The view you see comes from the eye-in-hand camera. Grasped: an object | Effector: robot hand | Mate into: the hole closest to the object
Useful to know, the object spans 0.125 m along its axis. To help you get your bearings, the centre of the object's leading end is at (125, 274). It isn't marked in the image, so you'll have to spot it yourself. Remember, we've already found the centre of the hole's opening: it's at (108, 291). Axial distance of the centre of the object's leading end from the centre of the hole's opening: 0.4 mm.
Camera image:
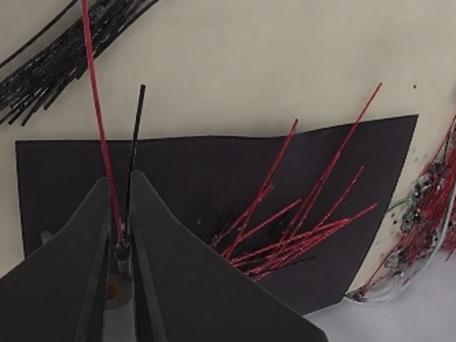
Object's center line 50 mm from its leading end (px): (112, 163)
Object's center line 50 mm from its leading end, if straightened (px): (112, 153)
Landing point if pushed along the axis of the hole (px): (125, 275)
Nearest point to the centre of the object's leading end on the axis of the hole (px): (108, 290)

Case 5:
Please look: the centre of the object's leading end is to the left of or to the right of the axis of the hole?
Right

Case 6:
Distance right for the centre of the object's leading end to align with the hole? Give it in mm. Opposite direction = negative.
-6.7

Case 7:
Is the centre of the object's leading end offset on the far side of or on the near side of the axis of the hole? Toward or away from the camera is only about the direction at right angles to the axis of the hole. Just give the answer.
Far side

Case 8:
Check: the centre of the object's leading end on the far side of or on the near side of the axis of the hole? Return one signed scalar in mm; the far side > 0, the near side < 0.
6.6

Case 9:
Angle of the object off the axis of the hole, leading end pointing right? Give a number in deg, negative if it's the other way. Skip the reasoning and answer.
1

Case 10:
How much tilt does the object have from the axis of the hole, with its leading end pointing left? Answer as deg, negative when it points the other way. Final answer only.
-1

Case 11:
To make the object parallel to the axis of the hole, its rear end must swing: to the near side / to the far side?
Far side
